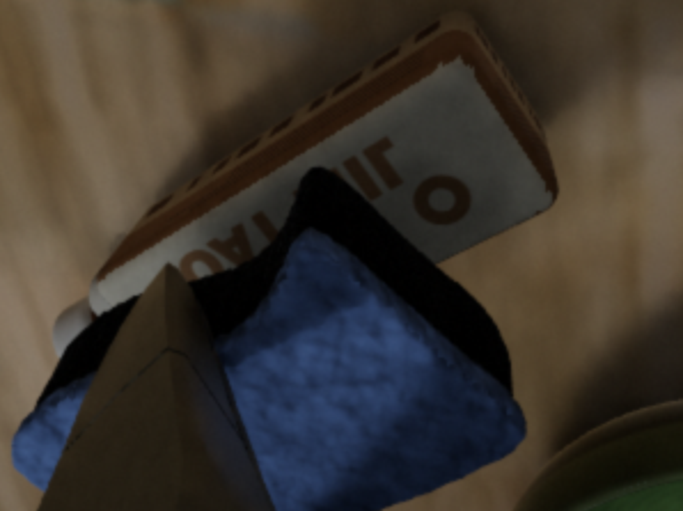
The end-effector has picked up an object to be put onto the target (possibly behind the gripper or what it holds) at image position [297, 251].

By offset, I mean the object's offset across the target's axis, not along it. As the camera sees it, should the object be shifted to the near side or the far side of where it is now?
the near side

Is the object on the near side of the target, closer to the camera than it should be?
No

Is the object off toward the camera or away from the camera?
away from the camera

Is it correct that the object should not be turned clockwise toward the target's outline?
No

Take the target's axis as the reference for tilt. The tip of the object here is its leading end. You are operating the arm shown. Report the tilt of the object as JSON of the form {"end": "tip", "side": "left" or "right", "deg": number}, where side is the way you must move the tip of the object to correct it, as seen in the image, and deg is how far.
{"end": "tip", "side": "right", "deg": 6}

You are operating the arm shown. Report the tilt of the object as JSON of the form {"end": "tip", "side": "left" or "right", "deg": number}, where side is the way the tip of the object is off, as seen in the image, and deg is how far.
{"end": "tip", "side": "left", "deg": 6}

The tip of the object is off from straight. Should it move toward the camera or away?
toward

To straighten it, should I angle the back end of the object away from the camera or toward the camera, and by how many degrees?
Away from the camera, 2 degrees
